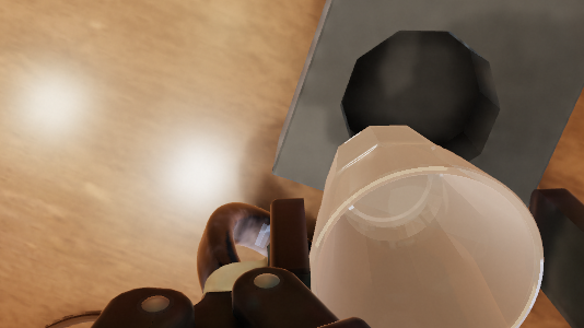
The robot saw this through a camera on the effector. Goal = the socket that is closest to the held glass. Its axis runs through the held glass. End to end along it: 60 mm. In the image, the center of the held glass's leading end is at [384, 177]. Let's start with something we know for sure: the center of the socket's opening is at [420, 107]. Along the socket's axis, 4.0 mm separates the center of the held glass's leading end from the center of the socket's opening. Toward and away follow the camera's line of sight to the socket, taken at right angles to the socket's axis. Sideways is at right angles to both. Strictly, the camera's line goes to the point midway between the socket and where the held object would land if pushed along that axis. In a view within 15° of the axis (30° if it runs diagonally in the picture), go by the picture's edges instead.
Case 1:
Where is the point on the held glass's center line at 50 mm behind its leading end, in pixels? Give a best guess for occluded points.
[417, 256]
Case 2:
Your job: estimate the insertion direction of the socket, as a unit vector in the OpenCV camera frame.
[0.02, -0.27, 0.96]
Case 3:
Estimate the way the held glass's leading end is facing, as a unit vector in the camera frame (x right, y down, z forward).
[-0.05, -0.34, 0.94]
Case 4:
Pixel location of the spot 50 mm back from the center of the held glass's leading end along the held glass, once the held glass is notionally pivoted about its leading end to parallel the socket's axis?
[404, 243]
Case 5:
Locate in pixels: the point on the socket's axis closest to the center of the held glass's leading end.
[421, 110]
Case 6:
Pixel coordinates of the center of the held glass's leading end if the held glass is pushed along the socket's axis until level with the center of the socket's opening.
[383, 173]
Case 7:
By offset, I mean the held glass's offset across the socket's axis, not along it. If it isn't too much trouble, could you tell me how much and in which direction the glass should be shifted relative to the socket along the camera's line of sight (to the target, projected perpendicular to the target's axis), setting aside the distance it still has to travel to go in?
14.8 mm toward the camera
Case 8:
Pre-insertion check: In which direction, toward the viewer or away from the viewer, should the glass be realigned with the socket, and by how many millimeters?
Toward the viewer, 14.8 mm
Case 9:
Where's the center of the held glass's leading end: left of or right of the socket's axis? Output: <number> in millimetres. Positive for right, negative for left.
-18.2
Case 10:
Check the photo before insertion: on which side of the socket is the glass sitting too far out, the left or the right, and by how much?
The left, 18.2 mm
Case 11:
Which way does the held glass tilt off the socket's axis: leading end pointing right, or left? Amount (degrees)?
left, 2°
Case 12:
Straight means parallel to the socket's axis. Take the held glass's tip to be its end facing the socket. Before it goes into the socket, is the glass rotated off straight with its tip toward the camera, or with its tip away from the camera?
It's rotated with its tip toward the camera.
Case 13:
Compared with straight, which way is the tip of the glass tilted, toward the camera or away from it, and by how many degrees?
Toward the camera, 5°
